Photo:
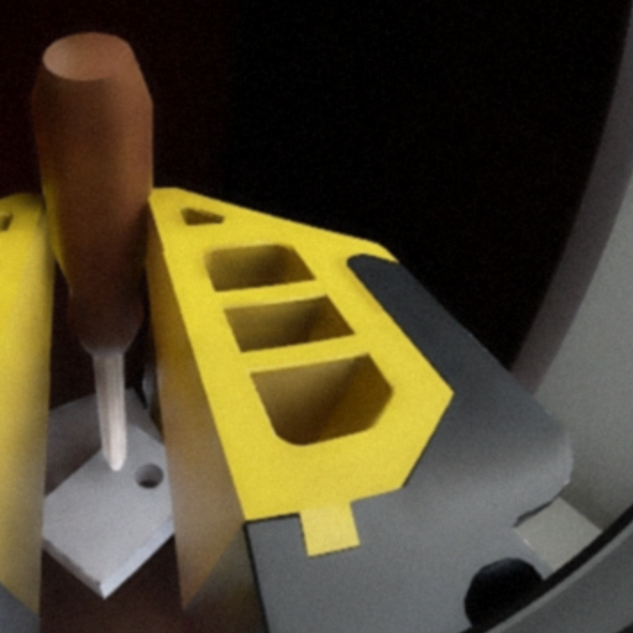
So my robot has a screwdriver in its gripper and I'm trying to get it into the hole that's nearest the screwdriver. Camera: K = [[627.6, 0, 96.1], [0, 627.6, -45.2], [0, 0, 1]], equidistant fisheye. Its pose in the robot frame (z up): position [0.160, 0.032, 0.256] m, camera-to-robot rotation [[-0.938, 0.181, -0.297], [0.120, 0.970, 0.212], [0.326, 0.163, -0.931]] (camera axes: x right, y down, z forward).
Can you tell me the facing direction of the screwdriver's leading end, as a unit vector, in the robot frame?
[0.01, 0.98, -0.19]

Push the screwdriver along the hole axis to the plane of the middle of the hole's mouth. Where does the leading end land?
(116, 470)

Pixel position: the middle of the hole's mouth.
(148, 475)

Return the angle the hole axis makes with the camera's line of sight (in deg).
18.8°

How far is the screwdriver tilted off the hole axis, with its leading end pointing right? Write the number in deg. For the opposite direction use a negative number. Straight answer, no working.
-0.2

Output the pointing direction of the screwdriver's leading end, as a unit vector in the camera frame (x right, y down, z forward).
[0.05, 0.92, 0.39]

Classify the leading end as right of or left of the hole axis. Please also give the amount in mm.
Left, 8.7 mm

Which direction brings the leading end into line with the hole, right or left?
Right

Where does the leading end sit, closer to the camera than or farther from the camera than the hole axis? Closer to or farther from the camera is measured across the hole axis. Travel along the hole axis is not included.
Farther

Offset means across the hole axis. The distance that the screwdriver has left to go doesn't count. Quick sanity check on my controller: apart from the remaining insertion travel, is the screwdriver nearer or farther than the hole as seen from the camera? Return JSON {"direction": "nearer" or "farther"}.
{"direction": "farther"}

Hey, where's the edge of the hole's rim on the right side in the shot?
(163, 475)

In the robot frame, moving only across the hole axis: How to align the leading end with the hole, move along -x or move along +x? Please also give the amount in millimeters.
-x, 7.4 mm

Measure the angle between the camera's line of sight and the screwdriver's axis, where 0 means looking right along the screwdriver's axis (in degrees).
20.6°

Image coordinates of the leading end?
(116, 465)

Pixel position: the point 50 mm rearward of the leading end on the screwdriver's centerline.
(110, 387)

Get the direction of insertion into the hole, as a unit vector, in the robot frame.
[0.00, 0.98, -0.21]

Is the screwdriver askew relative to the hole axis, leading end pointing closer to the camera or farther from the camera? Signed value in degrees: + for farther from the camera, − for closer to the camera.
-0.9
